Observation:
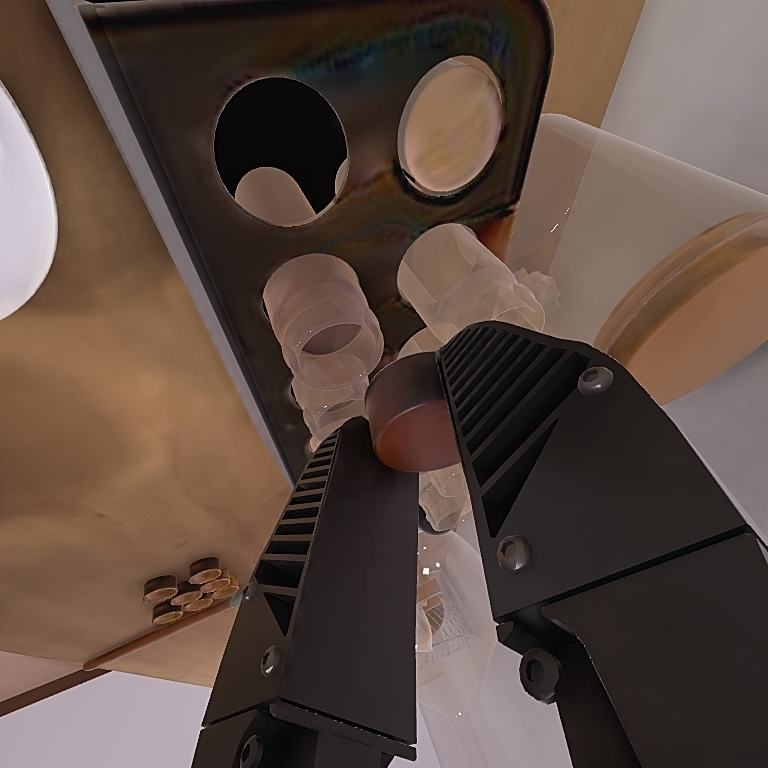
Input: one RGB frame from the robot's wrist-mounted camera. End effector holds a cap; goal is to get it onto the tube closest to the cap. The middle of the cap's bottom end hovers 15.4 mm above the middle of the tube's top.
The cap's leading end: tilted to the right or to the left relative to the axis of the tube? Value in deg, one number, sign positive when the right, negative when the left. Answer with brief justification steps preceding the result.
Leading end at (422, 394)
10 mm back along its center line: (430, 424)
If it were straight, that would be at (439, 423)
The difference has a component of 8.4 px to the left
At about 4.06 px/mm, that's 8.4 / 4.06 = 2.1 mm
Its back end leans asin(2.1 / 10) = 12° that way, so its leading end points to the right
So: 12

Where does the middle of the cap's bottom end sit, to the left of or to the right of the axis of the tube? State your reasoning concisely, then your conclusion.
Leading end at (422, 394), tube at (339, 357)
Gap along the axis ≈ 15.4 mm
Pushed straight on, it lands at (399, 356)
Its miss has a component of 53.4 px to the right
Scale that way ≈ 3.61 px/mm
Offset = 53.4 / 3.61 = 14.8 mm
So: Right

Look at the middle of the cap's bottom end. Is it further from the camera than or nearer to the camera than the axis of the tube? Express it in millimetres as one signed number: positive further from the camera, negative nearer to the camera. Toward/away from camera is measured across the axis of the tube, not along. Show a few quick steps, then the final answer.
Leading end at (422, 394), tube at (339, 357)
Gap along the axis ≈ 15.4 mm
Pushed straight on, it lands at (399, 356)
Its miss has a component of 26.4 px further from the camera
Scale that way ≈ 2.45 px/mm
Offset = 26.4 / 2.45 = 10.8 mm
So: 10.8

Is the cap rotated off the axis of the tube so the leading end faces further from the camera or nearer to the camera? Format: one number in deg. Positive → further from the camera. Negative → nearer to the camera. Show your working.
If it were straight, the cap would be seen about 56° from end-on
It's seen about 50° from end-on
Its back end leans 56 - 50 = 6° nearer to the camera, so its leading end points further from the camera
So: 6

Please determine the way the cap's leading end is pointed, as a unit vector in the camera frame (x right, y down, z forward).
[-0.15, -0.72, 0.68]
